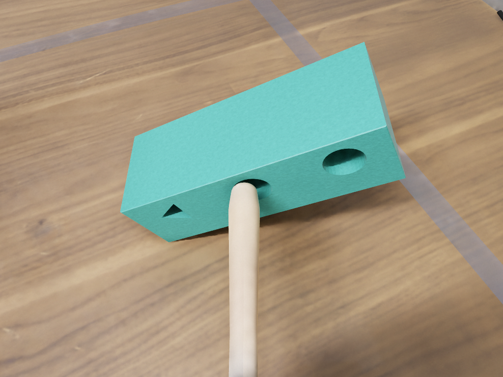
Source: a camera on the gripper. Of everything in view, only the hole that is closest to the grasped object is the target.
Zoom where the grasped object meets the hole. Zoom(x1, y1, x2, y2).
zoom(170, 160, 330, 320)
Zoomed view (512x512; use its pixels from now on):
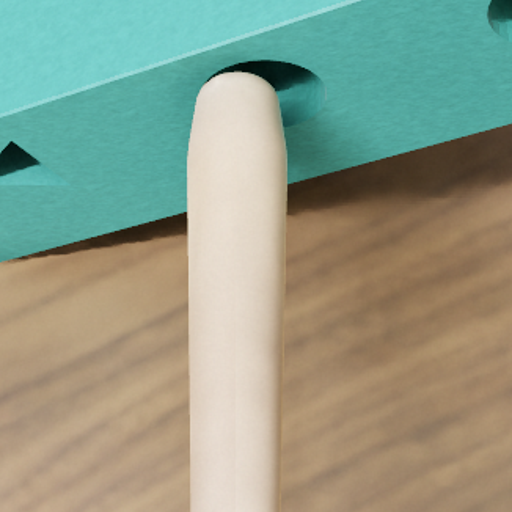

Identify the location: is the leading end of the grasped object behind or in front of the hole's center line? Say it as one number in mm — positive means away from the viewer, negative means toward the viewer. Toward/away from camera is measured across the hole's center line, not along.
-5

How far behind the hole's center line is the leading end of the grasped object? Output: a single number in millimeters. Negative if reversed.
-5

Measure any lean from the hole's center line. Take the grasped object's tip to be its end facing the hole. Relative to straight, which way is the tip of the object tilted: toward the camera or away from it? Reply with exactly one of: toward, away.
away

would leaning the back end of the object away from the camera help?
yes

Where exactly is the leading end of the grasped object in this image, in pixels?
[237, 88]

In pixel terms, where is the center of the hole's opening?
[263, 96]

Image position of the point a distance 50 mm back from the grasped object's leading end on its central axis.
[236, 354]

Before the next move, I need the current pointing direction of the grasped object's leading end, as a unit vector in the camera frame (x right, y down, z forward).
[-0.01, -0.80, 0.60]

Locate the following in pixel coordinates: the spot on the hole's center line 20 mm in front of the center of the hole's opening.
[265, 194]

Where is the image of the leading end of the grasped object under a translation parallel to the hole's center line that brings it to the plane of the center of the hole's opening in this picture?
[237, 79]

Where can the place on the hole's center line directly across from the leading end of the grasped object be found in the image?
[263, 105]
